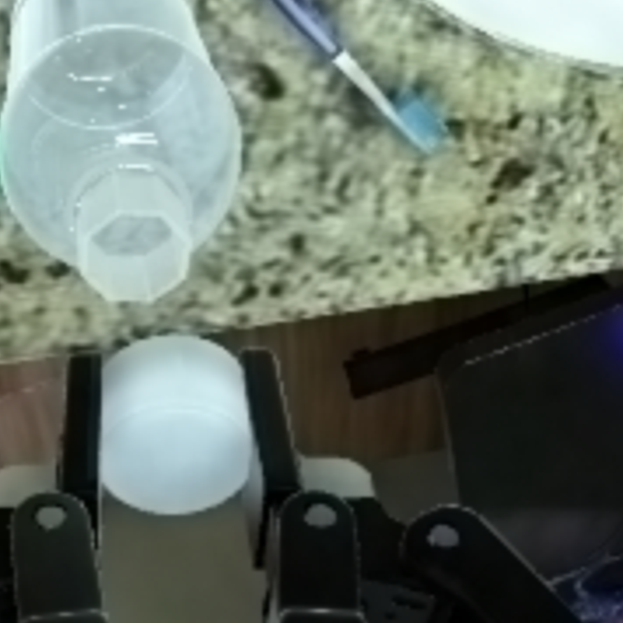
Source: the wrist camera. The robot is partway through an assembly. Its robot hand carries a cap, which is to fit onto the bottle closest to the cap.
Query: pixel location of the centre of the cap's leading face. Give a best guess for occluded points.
(171,393)

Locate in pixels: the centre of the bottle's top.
(135,257)

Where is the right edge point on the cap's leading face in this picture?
(248,384)

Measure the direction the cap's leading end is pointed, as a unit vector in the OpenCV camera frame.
[-0.04, -0.59, 0.81]

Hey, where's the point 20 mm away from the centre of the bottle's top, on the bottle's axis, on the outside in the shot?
(145,315)

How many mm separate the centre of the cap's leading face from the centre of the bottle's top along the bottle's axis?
26.3 mm

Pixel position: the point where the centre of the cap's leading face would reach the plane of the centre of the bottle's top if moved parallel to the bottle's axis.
(156,313)

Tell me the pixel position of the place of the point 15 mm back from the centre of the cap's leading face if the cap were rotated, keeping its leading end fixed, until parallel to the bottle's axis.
(182,448)

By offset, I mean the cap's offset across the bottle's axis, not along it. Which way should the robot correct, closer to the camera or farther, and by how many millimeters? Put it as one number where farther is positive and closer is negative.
-14.6 mm

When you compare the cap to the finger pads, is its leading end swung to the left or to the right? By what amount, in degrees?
Right, 1°

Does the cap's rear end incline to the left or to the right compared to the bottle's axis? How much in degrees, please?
Left, 5°

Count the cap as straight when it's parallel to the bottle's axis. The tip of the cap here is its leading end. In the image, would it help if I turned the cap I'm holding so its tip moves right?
No

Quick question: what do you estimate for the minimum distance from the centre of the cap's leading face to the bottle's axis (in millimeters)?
14.8 mm
